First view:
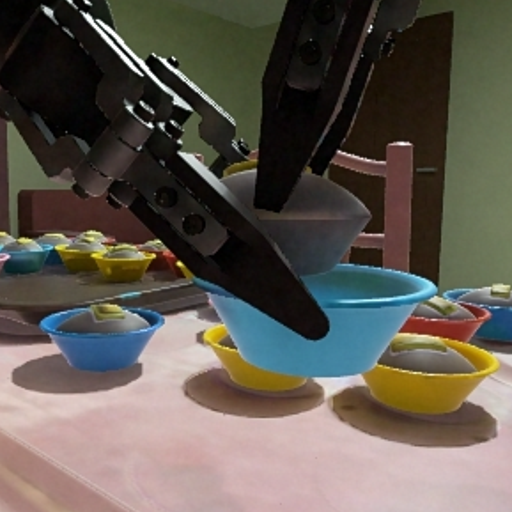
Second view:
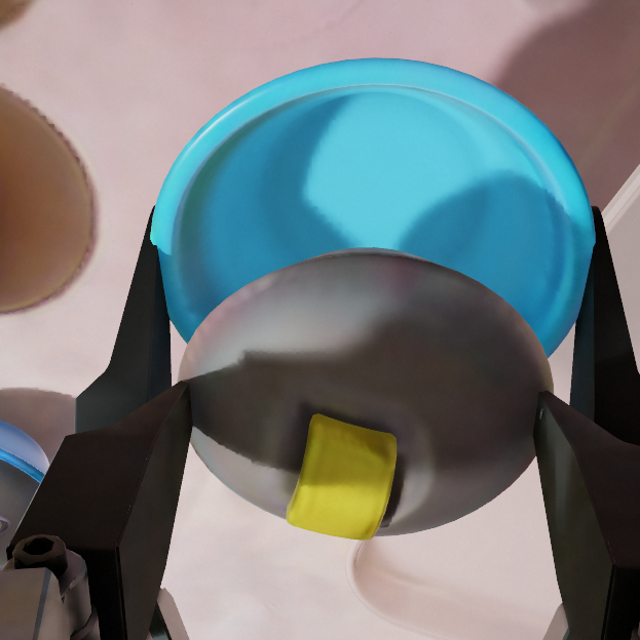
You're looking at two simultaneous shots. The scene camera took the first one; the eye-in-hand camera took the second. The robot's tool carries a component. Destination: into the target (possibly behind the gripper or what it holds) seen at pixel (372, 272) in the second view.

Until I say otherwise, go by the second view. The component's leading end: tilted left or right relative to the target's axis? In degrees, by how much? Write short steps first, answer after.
Leading end at (367, 338)
30 mm back along its center line: (364, 461)
If it were straight, that would be at (365, 461)
The difference has a component of 1.3 px left
At about 6.3 px/mm, that's 1.3 / 6.3 = 0.2 mm
Its rear end leans asin(0.2 / 30) = 0° that way
Final answer: 0°
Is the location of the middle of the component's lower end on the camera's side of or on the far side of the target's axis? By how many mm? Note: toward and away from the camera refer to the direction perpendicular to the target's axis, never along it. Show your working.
The second view: leading end at (367, 338), target at (372, 272)
The first view: leading end at (269, 268), target at (309, 277)
Let g be the gap along the axis, d the offset away from the second view's camera, and s the offset to the right in the second view
s ≈ -0.6 mm
In the second view it looks 11.9 mm out along the axis: 0.6 g + 0.8 d = 11.9
In the first view it looks 2.5 mm out along the axis: 0.99 g + 0.01 d - 0.16 s = 2.5
Solving: g = 2.3 mm, d = 13.2 mm
Final answer: Far side, 13.2 mm
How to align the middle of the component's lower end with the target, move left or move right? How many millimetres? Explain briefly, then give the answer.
Leading end at (367, 338), target at (372, 272)
Gap along the axis ≈ 2.3 mm
Pushed straight in, it lands at (367, 330)
Its miss has a component of 3.6 px left
Scale that way ≈ 5.65 px/mm
Offset = 3.6 / 5.65 = 0.6 mm
Final answer: Right, 0.6 mm
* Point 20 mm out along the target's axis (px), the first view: (311, 217)
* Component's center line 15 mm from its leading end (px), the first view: (271, 224)
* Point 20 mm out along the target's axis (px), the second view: (371, 348)
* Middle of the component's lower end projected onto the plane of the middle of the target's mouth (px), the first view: (269, 275)
